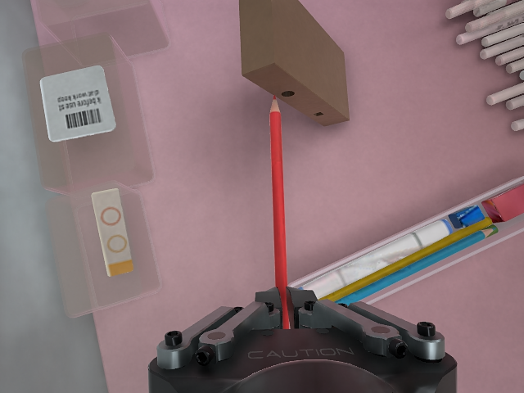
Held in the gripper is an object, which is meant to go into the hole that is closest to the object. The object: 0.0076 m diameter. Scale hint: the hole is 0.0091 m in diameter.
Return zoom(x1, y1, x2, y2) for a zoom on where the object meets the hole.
zoom(220, 50, 320, 150)
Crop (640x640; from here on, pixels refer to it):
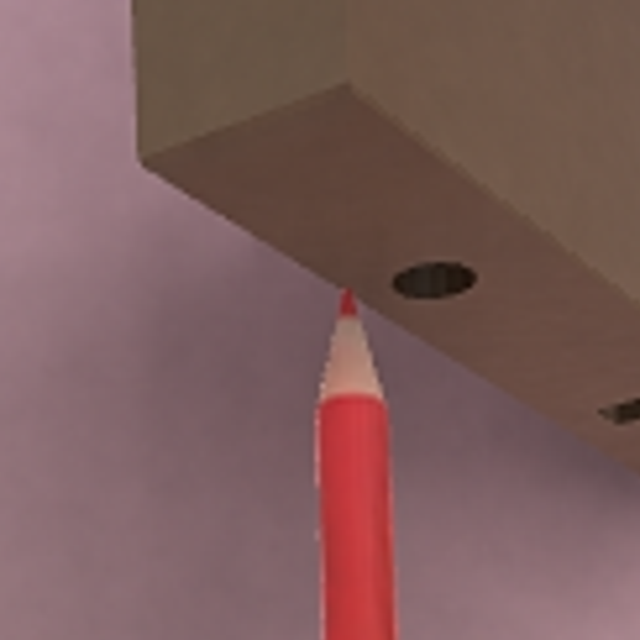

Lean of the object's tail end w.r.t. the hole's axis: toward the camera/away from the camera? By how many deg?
Toward, 2°

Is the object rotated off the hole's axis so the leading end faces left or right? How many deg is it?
Right, 1°
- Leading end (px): (347, 290)
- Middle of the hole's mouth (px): (434, 281)
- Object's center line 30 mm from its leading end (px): (357, 562)
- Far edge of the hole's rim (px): (434, 299)
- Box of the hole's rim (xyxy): [391, 262, 476, 299]
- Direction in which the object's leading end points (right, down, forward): [-0.03, -0.98, 0.19]
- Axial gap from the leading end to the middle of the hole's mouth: 1.9 mm
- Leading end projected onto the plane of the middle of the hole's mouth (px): (346, 273)
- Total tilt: 2°
